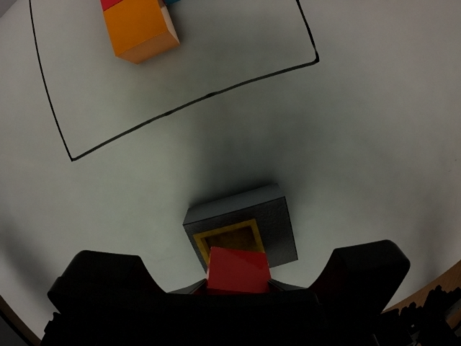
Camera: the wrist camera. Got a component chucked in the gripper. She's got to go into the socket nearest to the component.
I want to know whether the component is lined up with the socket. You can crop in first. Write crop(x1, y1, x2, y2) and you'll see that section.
crop(170, 200, 290, 320)
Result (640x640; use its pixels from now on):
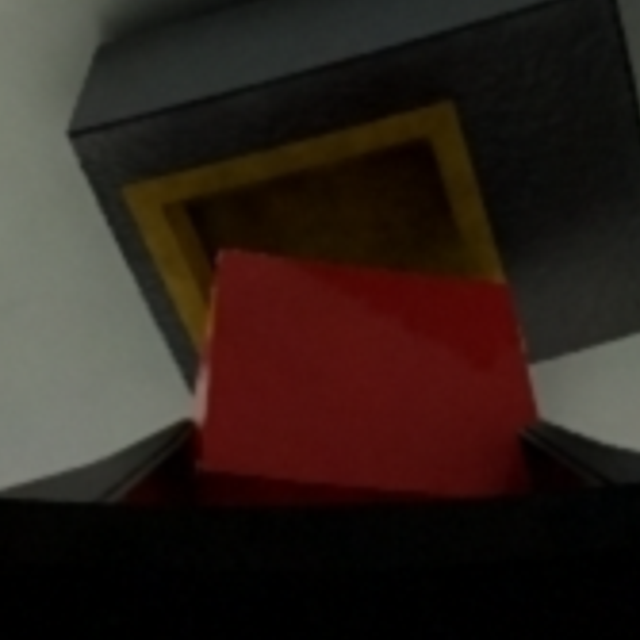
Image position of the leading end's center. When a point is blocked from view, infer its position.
(339,370)
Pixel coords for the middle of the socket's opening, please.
(333,278)
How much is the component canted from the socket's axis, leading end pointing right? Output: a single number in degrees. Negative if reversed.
0
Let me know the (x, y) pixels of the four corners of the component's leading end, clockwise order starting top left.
(219,247), (509,281), (441,471), (185,443)
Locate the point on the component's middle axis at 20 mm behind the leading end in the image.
(343,473)
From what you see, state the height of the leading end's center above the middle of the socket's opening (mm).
20.0 mm
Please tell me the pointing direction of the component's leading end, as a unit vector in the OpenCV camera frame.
[-0.02, -0.33, 0.94]
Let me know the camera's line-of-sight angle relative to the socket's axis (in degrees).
37°
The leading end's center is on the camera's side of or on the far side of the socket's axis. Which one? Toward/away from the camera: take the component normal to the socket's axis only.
far side
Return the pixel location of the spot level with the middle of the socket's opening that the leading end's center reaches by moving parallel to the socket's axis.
(336,287)
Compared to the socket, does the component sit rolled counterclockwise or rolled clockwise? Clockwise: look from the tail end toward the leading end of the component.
clockwise
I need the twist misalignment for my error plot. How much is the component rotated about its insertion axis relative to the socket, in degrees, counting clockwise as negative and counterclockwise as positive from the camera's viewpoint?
-27°
